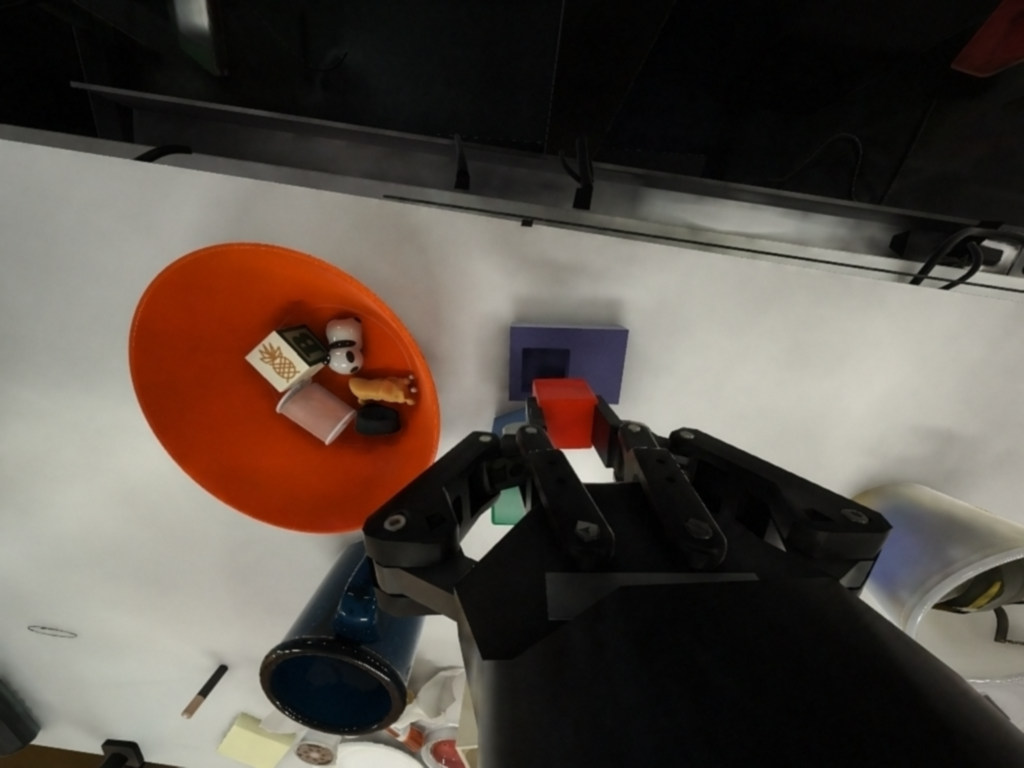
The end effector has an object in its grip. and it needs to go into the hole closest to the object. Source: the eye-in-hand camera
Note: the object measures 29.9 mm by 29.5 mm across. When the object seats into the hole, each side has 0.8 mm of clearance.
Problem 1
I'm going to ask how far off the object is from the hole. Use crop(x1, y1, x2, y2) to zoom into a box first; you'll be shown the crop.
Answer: crop(490, 300, 630, 440)
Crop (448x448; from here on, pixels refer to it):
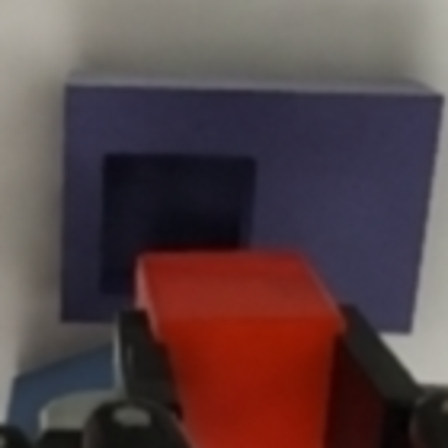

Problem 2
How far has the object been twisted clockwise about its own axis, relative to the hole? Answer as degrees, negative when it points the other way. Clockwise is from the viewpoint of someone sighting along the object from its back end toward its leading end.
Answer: -1

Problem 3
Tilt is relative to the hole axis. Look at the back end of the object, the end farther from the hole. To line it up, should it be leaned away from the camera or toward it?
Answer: Toward it

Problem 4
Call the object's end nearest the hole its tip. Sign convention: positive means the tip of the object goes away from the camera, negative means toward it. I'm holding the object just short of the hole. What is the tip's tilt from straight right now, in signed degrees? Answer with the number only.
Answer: -4

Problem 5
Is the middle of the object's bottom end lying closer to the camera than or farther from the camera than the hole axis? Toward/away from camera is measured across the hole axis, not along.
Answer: Farther

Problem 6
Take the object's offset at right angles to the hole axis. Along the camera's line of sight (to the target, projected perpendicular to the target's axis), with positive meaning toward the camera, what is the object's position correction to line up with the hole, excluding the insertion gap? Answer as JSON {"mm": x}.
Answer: {"mm": 12}

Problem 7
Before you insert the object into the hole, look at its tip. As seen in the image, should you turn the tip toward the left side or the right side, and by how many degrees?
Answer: The right side, 3 degrees

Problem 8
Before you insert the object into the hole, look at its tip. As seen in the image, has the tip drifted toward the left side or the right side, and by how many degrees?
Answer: The left side, 3 degrees

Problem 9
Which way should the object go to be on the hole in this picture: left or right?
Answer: left

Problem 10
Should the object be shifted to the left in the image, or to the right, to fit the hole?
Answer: It should be shifted to the left.
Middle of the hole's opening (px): [175, 227]
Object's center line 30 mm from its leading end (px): [245, 405]
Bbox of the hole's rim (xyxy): [97, 151, 258, 300]
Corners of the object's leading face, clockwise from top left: [136, 250], [302, 248], [288, 392], [133, 394]
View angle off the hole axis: 17 deg
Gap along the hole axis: 0.027 m
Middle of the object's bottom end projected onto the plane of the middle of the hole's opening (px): [204, 274]
